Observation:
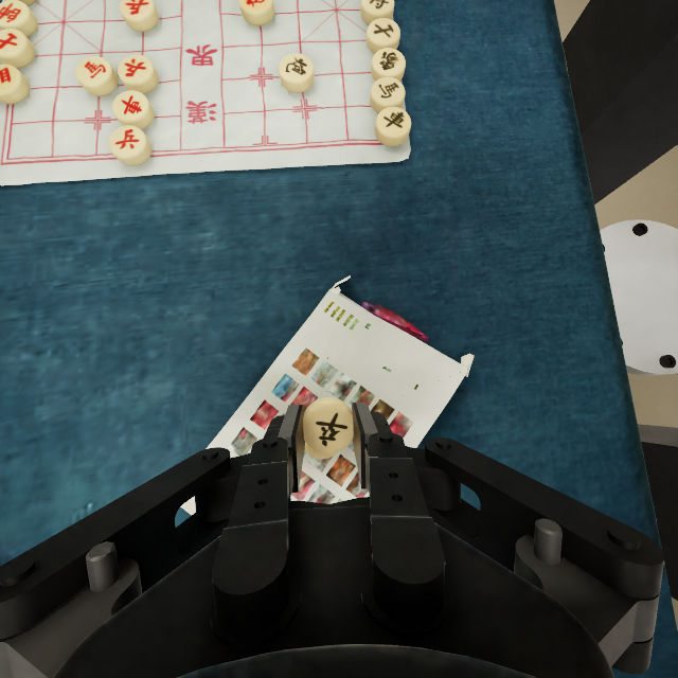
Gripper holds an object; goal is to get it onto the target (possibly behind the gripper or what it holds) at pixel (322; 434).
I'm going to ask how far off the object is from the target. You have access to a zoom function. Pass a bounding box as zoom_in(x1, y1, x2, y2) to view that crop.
zoom_in(250, 340, 400, 490)
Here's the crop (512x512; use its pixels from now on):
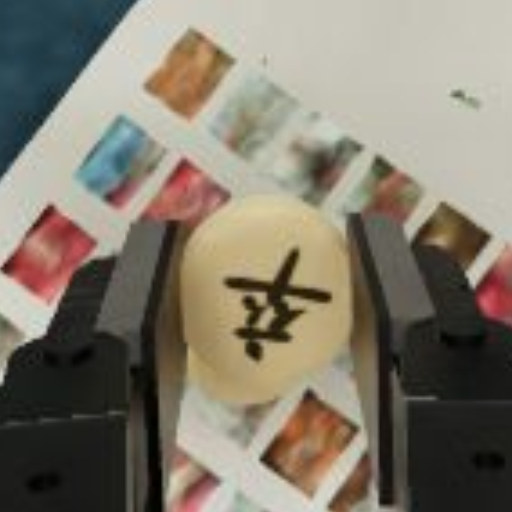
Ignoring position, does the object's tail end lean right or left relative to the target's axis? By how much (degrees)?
right, 1°
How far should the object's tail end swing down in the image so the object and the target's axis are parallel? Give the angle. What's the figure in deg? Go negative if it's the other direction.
-17
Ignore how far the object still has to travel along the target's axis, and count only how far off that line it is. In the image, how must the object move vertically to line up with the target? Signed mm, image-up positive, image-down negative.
-8.2 mm
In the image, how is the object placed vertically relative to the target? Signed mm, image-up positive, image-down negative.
+8.2 mm
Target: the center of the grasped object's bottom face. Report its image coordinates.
(266, 276)
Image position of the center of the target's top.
(245, 322)
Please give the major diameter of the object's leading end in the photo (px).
175 px
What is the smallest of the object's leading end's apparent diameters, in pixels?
166 px
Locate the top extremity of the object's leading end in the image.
(267, 191)
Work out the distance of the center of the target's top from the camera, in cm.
18.3 cm
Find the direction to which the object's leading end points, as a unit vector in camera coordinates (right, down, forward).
[-0.04, -0.13, 0.99]
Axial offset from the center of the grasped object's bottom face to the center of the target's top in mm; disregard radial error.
Can't tell exactly when looking along the axis: probably 7 to 26 mm. A look from the side would help.
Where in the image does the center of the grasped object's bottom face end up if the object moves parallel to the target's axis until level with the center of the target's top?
(267, 268)
